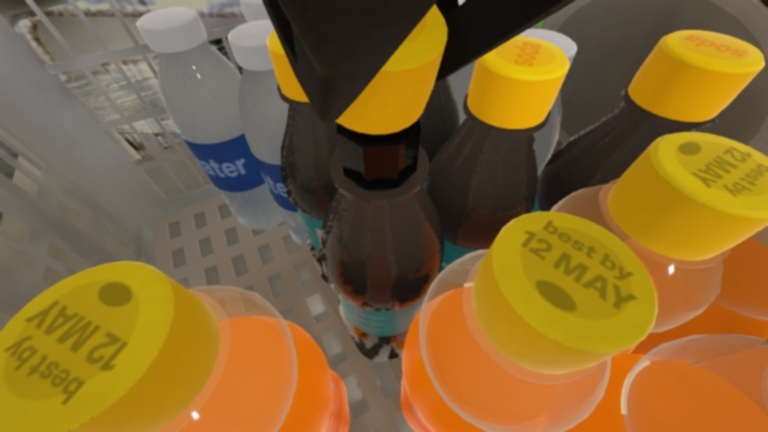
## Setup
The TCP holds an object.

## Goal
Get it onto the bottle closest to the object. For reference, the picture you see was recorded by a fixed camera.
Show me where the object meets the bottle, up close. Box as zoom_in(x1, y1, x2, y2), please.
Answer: zoom_in(310, 50, 460, 200)
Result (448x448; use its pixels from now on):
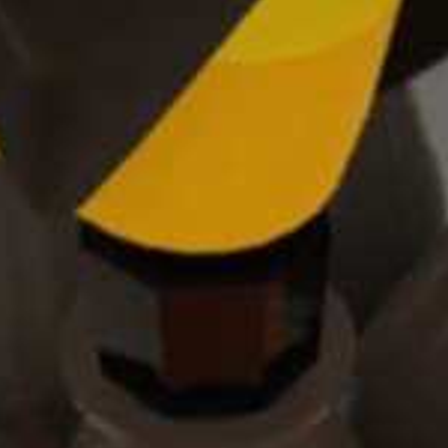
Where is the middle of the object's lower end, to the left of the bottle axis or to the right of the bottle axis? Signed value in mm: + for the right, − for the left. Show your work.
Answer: Bottom at (187,121), bottle at (202,208)
Gap along the axis ≈ 6.3 mm
Pushed straight on, it lands at (190,187)
Its miss has a component of 10.6 px to the left
Scale that way ≈ 11.22 px/mm
Offset = 10.6 / 11.22 = 0.9 mm
Answer: -0.9
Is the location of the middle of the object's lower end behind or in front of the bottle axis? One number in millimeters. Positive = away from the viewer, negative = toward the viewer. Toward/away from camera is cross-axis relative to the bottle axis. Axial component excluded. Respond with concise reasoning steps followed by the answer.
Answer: Bottom at (187,121), bottle at (202,208)
Gap along the axis ≈ 6.3 mm
Pushed straight on, it lands at (190,187)
Its miss has a component of 21.6 px away from the viewer
Scale that way ≈ 6.67 px/mm
Offset = 21.6 / 6.67 = 3.2 mm
Answer: 3.2
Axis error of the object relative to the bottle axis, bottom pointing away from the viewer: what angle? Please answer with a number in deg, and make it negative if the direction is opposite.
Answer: 13
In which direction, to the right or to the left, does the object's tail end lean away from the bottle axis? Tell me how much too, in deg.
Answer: Right, 7°
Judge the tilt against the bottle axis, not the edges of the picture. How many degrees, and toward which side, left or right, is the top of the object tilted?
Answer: 7 degrees, right
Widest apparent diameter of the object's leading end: 328 px
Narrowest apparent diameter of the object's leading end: 242 px
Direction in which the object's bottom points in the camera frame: [-0.12, 0.40, 0.91]
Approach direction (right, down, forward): [0.01, 0.60, 0.80]
